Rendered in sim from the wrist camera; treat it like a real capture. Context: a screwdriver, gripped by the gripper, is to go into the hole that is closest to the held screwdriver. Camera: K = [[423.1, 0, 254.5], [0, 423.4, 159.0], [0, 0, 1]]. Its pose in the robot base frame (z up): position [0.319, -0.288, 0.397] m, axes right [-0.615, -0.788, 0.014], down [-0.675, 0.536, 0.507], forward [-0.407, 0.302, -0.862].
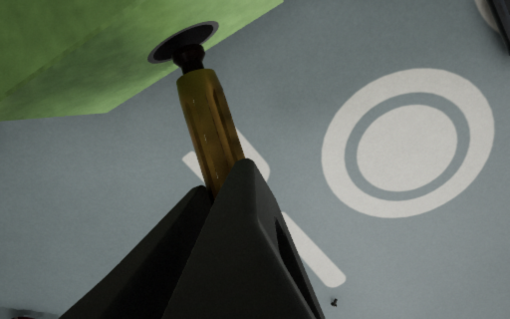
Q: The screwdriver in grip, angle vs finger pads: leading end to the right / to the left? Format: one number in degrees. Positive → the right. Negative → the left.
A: 0

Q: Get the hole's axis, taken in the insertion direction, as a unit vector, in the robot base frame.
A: [0.90, -0.11, -0.43]

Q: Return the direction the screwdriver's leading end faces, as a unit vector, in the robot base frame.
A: [0.77, -0.21, -0.61]

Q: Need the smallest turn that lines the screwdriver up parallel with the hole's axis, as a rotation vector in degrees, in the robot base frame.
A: [1, -13, 6]

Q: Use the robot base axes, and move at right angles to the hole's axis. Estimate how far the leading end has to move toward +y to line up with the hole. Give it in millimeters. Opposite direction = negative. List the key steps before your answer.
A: Move to the right ≈ 0.2 mm, along [-0.23, -0.94, -0.24]
Move further from the camera ≈ 0.2 mm, along [-0.38, 0.32, -0.87]
y: 0.2 × -0.94 + 0.2 × 0.32 = -0.1 mm
=> -0.1

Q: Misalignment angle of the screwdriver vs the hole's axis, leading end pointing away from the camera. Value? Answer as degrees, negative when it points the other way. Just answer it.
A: +10

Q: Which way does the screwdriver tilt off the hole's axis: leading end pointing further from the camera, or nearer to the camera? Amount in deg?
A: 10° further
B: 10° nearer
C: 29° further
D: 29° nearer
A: A

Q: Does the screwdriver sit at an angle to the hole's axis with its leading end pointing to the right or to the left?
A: Right
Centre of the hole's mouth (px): [183, 43]
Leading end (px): [187, 51]
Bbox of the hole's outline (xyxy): [153, 24, 213, 60]
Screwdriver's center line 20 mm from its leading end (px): [212, 129]
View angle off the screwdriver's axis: 65°
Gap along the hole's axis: 2.2 mm
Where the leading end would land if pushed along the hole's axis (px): [183, 43]
